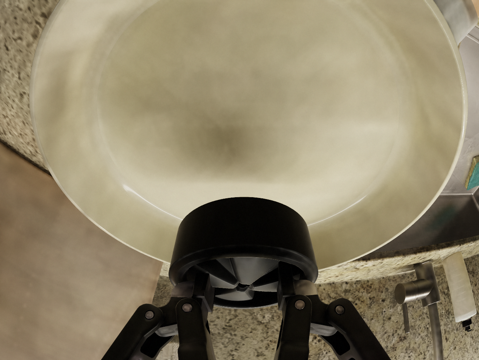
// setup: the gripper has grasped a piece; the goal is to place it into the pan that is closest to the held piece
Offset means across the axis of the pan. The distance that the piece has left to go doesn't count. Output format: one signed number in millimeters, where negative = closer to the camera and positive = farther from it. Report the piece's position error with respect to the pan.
18
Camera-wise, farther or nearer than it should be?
Farther
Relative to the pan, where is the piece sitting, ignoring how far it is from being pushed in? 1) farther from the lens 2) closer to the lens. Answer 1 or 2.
1
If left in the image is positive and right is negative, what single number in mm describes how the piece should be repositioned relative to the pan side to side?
+3 mm
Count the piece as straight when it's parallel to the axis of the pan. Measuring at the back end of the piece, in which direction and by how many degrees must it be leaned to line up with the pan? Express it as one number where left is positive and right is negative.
+3°
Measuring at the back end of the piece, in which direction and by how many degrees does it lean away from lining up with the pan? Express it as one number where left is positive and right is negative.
-3°
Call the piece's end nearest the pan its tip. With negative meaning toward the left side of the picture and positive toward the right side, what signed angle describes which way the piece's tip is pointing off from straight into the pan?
-3°
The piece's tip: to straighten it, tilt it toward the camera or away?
Toward, by 9°.
